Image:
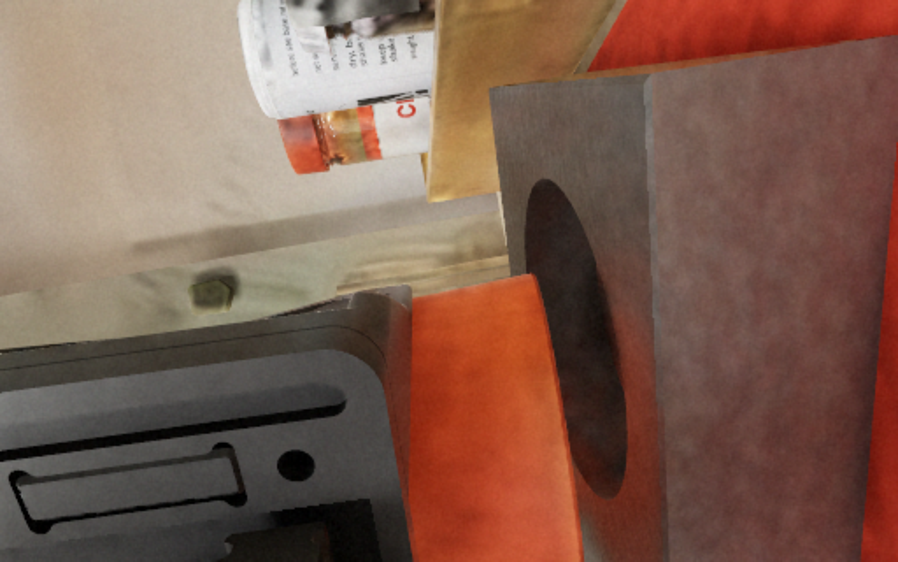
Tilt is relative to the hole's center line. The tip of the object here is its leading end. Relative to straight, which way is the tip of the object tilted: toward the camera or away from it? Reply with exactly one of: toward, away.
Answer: toward

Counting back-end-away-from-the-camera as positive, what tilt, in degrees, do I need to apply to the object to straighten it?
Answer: -8.0 degrees

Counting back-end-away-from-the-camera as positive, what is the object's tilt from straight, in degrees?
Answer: 8.0 degrees

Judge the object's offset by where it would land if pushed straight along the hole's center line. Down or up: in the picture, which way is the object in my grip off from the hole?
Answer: down

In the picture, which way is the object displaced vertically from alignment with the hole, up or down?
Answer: Down

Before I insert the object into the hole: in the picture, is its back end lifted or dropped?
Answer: Lifted
